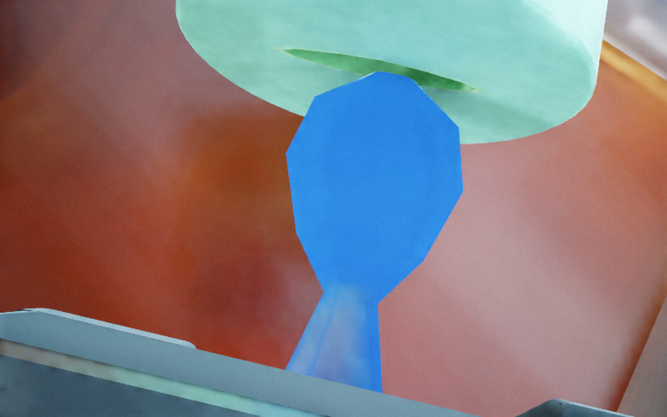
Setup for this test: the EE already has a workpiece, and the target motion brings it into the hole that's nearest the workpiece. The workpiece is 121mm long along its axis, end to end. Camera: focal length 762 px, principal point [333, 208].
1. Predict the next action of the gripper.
Tilt the workpiece's tail end 2° nearer to the camera, pivoting on its leading end. Move the workpiece 3.2 mm to the left and 1.8 mm further from the camera. Then guide it straight in.

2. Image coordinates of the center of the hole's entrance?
[379, 69]

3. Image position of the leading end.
[394, 76]

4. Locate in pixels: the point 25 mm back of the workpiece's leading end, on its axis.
[367, 201]

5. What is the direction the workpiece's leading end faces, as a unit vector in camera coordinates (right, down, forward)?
[0.21, -0.96, 0.19]

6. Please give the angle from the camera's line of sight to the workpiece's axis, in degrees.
69

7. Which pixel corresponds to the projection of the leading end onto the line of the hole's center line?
[377, 77]

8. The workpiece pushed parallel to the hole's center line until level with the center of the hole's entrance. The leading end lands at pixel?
[396, 68]

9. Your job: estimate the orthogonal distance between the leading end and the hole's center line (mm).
3.6
